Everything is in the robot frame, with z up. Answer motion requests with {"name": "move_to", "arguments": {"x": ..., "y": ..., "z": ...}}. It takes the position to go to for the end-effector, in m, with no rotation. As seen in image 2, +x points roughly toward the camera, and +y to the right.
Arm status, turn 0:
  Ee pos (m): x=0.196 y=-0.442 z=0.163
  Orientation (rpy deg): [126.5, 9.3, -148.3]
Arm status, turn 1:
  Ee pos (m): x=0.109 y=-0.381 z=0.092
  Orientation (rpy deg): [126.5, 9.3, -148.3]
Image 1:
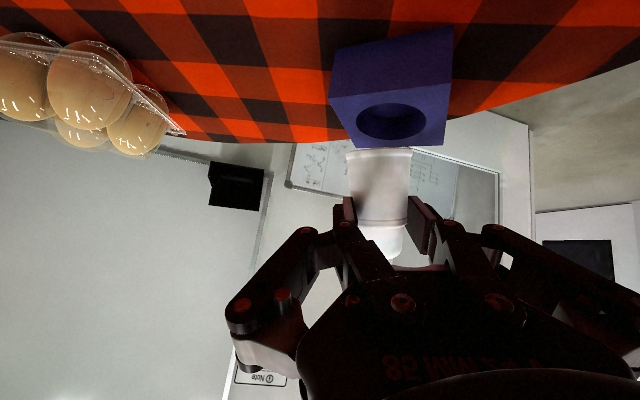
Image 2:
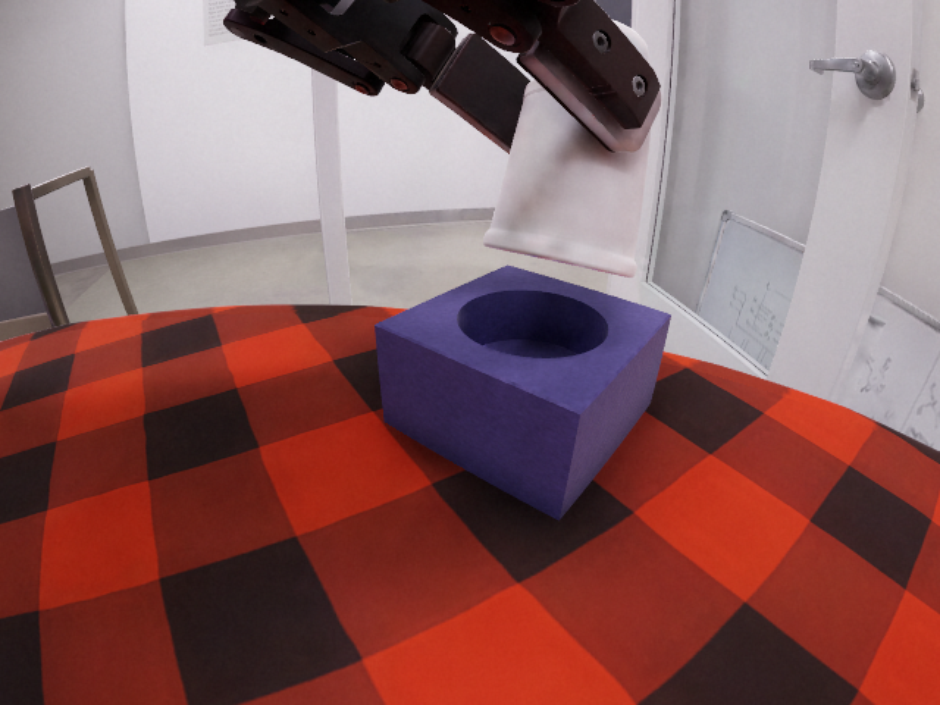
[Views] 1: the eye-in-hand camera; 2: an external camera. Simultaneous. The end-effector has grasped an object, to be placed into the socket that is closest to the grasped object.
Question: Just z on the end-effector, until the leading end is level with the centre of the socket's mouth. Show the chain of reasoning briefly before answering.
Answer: Now at x=0.109 y=-0.381 z=0.092
Move by x=0.000 y=0.000 z=-0.019
x: 0.109 + 0.000 = 0.109
y: -0.381 + 0.000 = -0.381
z: 0.092 - 0.019 = 0.073
Answer: {"name": "move_to", "arguments": {"x": 0.109, "y": -0.381, "z": 0.073}}
